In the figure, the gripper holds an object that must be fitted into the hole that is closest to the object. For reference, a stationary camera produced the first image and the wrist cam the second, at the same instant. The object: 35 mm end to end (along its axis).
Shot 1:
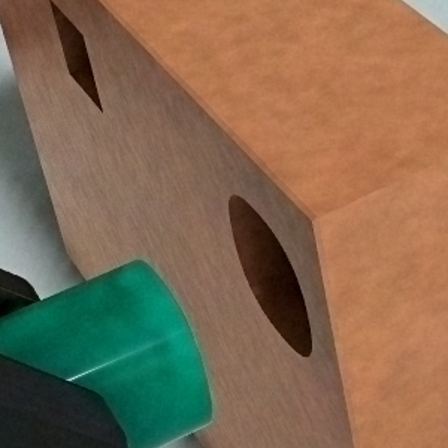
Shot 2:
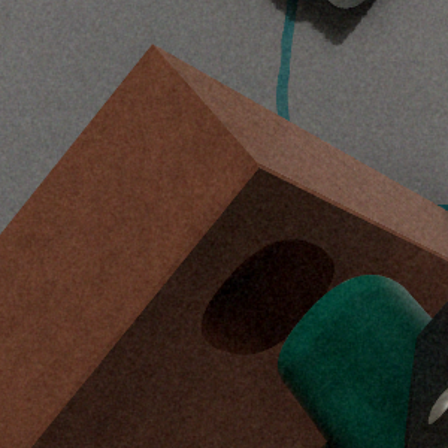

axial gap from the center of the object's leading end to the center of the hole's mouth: 14.4 mm
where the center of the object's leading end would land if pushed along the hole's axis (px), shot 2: [285, 262]
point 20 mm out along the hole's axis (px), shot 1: [113, 348]
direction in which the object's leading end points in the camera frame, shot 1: [0.89, -0.35, 0.29]
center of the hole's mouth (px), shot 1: [269, 275]
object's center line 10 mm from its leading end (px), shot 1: [92, 377]
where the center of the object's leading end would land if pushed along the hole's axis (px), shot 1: [289, 286]
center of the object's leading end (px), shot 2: [344, 333]
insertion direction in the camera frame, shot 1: [0.89, -0.37, 0.28]
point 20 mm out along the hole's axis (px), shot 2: [350, 400]
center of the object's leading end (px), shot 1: [175, 340]
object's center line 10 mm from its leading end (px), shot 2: [388, 387]
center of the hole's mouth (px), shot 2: [269, 298]
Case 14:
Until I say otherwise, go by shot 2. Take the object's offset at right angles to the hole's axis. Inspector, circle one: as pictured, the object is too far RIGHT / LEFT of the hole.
Right
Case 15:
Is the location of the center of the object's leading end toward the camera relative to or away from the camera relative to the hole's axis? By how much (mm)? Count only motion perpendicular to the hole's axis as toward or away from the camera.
4.0 mm toward
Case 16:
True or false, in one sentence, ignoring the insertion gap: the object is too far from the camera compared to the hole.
False, it is not too far from the camera.
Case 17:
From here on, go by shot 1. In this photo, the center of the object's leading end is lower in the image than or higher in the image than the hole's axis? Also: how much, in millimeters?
2.0 mm lower
